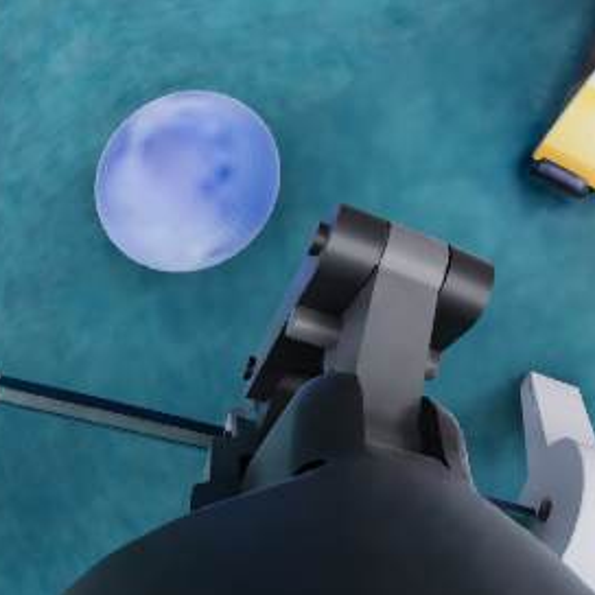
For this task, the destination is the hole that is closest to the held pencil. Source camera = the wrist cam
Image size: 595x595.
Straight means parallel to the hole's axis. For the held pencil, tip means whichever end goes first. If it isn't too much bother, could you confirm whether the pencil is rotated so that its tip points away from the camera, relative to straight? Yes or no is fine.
Yes

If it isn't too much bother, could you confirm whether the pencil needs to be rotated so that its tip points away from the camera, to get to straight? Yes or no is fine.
No

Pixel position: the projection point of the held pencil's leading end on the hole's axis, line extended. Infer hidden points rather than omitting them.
(537, 507)

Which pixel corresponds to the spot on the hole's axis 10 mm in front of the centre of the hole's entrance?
(519, 502)

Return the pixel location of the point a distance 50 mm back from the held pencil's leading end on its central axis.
(399, 485)

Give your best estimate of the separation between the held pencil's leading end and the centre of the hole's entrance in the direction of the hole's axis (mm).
3.0 mm

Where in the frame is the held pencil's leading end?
(531, 520)

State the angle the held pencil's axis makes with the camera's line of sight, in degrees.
57 degrees

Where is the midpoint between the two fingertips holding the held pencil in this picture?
(257, 455)

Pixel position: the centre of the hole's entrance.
(545, 509)

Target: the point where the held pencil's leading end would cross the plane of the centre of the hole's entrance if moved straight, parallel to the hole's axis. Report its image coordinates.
(538, 522)

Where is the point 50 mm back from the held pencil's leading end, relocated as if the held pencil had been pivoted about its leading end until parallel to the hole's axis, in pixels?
(392, 484)
